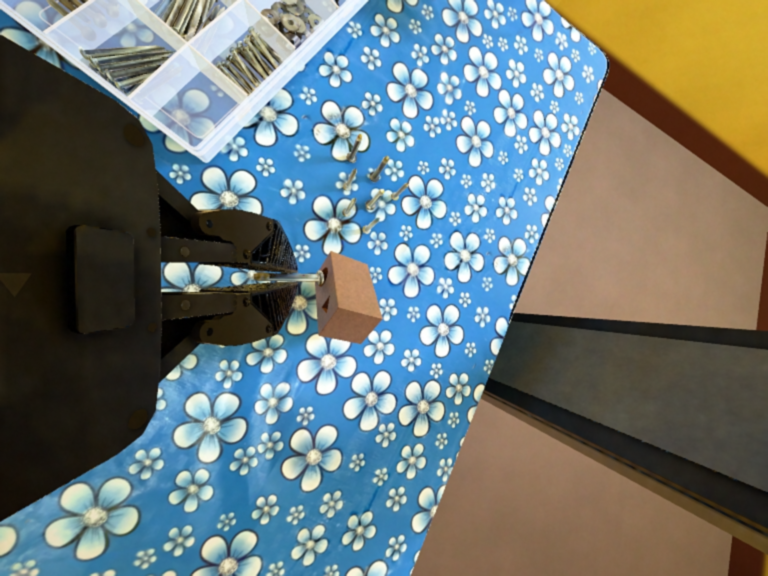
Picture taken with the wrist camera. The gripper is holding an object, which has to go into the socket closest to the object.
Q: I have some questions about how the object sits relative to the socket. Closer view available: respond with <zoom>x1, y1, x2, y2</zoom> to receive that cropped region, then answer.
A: <zoom>250, 210, 350, 310</zoom>
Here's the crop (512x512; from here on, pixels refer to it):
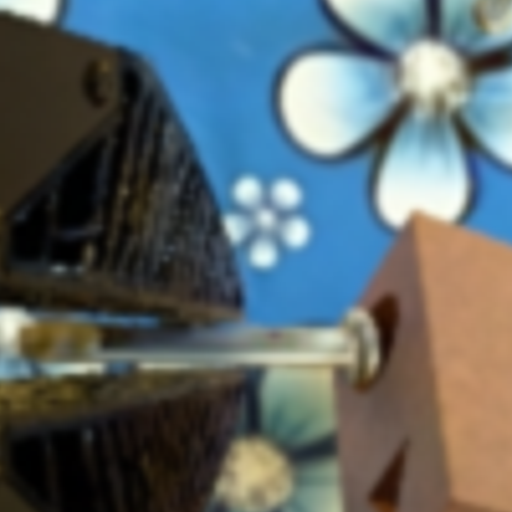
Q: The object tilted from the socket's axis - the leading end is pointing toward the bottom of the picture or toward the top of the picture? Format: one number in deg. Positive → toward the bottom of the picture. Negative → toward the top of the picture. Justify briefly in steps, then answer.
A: Leading end at (371, 348)
30 mm back along its center line: (162, 344)
If it were straight, that would be at (169, 285)
The difference has a component of 58.1 px toward the bottom of the picture
At about 7.29 px/mm, that's 58.1 / 7.29 = 8.0 mm
Its back end leans asin(8.0 / 30) = 15° that way, so its leading end points toward the top of the picture
Answer: -15
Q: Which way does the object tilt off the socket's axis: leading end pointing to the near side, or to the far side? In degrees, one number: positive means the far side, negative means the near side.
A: +3
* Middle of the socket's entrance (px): (374, 342)
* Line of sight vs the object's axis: 69°
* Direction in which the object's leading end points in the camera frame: [0.83, 0.00, 0.55]
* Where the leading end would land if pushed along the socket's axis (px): (390, 354)
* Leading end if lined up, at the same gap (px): (356, 337)
